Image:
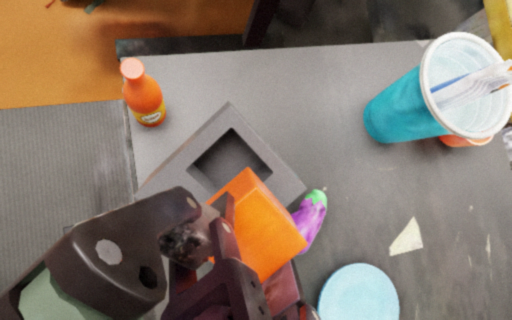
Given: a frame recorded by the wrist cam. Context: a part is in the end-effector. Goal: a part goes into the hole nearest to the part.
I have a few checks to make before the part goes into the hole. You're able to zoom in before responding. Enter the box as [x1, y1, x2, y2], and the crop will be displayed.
[120, 60, 330, 270]
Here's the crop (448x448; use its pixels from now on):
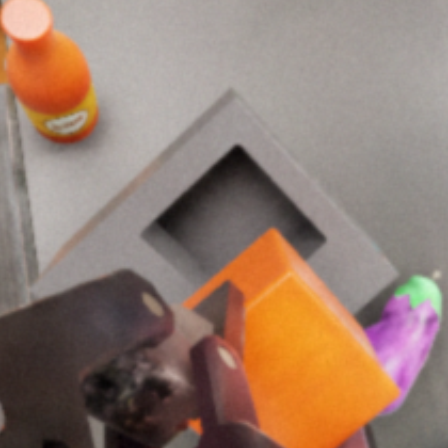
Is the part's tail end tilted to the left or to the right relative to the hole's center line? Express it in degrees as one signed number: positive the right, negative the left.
1
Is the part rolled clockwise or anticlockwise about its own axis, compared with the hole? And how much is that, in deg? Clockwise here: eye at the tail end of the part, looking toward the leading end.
Clockwise, 2°
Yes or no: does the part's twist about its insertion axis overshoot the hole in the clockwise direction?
Yes
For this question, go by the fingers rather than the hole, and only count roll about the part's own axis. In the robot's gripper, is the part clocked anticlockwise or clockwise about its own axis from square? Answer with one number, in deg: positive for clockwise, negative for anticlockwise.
1
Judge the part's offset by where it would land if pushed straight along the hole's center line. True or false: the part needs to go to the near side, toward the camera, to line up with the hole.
True
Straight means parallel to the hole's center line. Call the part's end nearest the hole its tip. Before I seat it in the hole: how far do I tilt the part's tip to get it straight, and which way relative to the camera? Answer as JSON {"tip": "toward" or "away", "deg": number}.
{"tip": "toward", "deg": 3}
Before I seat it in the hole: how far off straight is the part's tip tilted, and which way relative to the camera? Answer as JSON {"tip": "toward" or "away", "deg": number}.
{"tip": "away", "deg": 3}
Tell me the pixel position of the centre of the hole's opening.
[235, 237]
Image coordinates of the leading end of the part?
[265, 324]
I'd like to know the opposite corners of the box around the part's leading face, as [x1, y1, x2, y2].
[162, 225, 364, 416]
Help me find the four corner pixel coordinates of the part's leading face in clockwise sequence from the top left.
[162, 319], [272, 225], [364, 328], [259, 416]
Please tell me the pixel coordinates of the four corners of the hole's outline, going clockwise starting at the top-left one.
[138, 234], [237, 142], [329, 239], [233, 324]
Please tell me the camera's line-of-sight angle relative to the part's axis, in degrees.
23°
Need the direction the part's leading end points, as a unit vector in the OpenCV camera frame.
[-0.12, -0.22, 0.97]
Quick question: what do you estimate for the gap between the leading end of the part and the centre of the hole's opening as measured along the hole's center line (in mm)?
25.6 mm
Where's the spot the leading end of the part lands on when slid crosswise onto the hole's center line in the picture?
[238, 262]
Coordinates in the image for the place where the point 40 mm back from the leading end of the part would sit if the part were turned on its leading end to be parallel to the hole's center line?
[277, 390]
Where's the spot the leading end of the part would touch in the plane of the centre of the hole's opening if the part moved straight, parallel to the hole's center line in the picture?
[260, 293]
